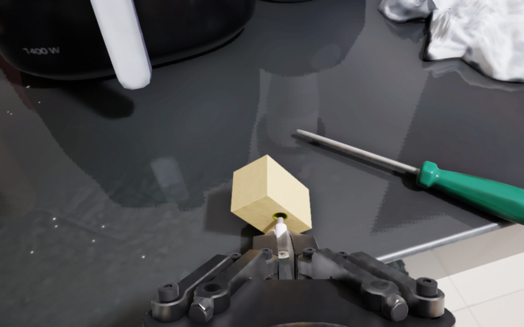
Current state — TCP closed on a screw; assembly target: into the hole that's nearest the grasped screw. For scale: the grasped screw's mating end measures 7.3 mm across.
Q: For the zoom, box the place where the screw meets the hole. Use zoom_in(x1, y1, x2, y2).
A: zoom_in(240, 190, 340, 290)
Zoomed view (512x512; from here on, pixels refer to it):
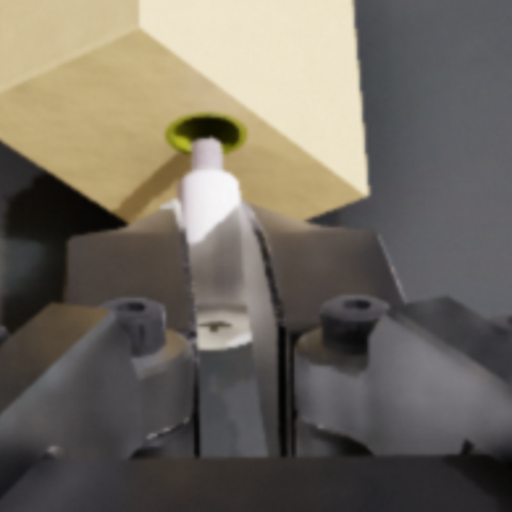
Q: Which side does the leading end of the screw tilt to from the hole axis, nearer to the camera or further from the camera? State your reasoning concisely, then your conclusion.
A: If it were straight, the screw would be seen about 57° from end-on
It's seen about 62° from end-on
Its rear end leans 62 - 57 = 5° further from the camera, so its leading end points nearer to the camera
Answer: Nearer
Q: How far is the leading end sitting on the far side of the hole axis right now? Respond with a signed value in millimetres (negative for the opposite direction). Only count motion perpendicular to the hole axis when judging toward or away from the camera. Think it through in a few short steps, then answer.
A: Leading end at (205, 142), hole at (206, 135)
Gap along the axis ≈ 0.6 mm
Pushed straight in, it lands at (205, 138)
Its miss has a component of 3.2 px further from the camera
Scale that way ≈ 4.63 px/mm
Offset = 3.2 / 4.63 = 0.7 mm
Answer: +0.7
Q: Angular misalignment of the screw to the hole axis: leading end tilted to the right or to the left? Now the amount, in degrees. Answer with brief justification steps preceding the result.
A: Leading end at (205, 142)
20 mm back along its center line: (212, 302)
If it were straight, that would be at (209, 295)
The difference has a component of 3.2 px to the right
At about 9.01 px/mm, that's 3.2 / 9.01 = 0.4 mm
Its rear end leans asin(0.4 / 20) = 1° that way, so its leading end points to the left
Answer: Left, 1°
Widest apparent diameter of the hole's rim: 69 px
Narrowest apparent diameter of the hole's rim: 37 px
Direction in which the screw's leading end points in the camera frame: [-0.01, -0.81, 0.58]
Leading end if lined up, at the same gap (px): (206, 139)
